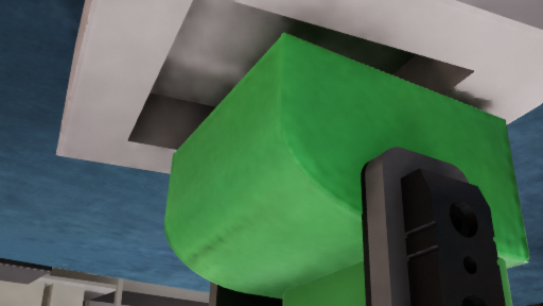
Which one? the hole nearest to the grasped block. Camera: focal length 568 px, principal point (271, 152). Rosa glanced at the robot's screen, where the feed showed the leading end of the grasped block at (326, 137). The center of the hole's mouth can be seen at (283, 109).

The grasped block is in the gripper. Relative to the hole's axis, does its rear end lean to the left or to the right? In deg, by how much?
Left, 2°
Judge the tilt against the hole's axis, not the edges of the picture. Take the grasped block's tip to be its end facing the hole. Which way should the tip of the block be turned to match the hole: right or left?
Left
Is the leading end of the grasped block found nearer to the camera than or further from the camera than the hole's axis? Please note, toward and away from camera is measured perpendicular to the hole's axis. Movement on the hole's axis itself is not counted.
Further
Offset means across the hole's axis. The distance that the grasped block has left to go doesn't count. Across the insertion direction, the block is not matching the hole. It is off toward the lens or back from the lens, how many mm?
Back from the lens, 9.7 mm.
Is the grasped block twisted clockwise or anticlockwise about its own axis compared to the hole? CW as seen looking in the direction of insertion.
Clockwise
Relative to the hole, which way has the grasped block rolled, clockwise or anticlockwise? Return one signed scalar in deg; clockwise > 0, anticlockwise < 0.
5
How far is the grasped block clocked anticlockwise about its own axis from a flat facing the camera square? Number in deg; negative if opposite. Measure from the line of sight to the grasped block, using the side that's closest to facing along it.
-34
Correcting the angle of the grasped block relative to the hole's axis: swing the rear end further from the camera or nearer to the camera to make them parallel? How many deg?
Further, 1°
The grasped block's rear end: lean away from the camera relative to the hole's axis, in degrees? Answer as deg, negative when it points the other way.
-1
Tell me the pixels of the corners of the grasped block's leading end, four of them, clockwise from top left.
(284, 30), (506, 118), (352, 201), (172, 153)
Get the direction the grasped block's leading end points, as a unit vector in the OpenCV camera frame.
[0.03, -0.89, 0.46]
